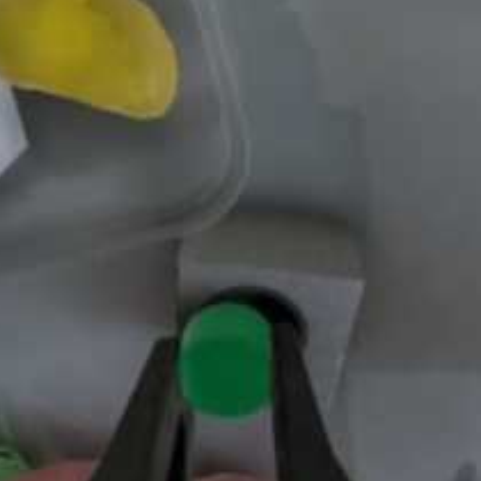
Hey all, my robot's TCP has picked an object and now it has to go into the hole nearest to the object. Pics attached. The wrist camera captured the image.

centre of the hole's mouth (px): [250, 335]
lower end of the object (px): [229, 345]
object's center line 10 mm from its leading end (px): [226, 373]
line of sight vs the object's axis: 34.6 degrees
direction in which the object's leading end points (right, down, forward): [0.09, -0.59, 0.81]
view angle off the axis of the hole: 40.4 degrees
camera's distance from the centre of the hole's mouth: 12.2 cm
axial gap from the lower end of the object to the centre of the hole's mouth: 3.7 mm
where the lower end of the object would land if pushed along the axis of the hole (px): [229, 334]
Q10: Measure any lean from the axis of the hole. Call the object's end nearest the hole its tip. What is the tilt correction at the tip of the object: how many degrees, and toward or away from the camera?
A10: 7.0° toward the camera
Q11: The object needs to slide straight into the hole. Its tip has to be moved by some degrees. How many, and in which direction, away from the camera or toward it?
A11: 7.0 degrees, toward the camera.
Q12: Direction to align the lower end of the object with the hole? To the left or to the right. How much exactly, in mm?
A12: 4.5 mm right
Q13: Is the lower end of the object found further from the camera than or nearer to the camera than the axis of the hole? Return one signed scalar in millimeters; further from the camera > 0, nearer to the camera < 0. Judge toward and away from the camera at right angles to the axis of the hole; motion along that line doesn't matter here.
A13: +0.1
